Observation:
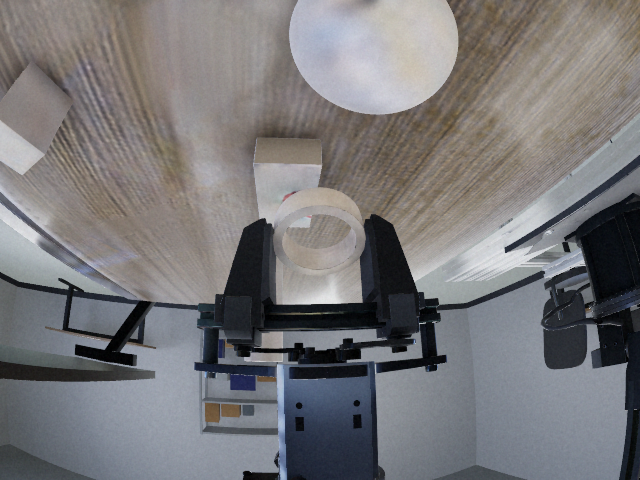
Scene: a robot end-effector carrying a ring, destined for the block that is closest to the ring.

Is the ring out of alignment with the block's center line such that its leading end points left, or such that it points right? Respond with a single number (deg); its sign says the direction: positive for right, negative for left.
+0.4
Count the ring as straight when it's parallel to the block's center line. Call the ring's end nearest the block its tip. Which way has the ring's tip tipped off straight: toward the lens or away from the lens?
Away from the lens, by 25.4°.
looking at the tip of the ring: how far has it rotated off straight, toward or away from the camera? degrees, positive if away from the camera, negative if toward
+25.4°
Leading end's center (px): [318, 223]
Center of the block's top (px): [286, 201]
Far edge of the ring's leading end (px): [316, 255]
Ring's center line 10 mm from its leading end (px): [318, 237]
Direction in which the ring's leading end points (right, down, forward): [-0.04, -0.66, 0.75]
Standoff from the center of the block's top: 13 mm
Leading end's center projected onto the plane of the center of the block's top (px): [317, 200]
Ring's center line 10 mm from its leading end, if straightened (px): [318, 243]
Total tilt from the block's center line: 25.4°
